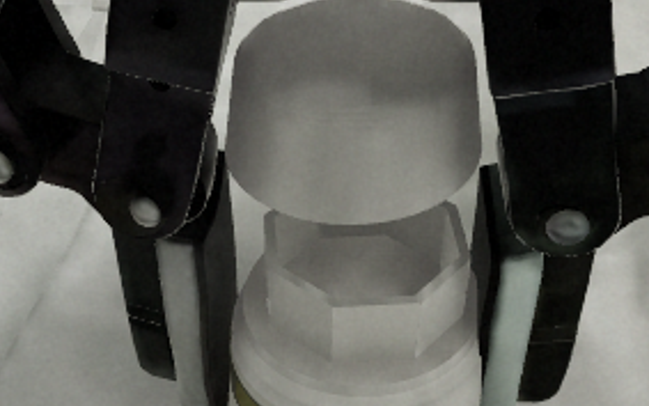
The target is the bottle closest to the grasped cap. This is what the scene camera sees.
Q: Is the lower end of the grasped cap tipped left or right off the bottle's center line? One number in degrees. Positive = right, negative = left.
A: 1
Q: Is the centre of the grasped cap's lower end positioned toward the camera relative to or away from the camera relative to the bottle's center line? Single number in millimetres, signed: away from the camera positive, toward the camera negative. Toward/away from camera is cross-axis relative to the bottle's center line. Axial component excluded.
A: 5
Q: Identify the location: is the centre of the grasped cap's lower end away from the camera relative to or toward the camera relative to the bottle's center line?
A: Away
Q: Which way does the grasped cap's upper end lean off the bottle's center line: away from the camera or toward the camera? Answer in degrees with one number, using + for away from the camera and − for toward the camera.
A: 1
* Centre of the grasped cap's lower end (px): [351, 141]
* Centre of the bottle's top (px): [364, 236]
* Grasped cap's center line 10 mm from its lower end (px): [354, 73]
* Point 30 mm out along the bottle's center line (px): [376, 35]
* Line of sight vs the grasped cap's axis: 55 degrees
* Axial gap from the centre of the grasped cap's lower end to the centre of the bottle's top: 11 mm
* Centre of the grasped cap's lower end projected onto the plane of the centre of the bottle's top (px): [348, 210]
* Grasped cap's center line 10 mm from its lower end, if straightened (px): [354, 74]
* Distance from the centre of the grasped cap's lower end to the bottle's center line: 6 mm
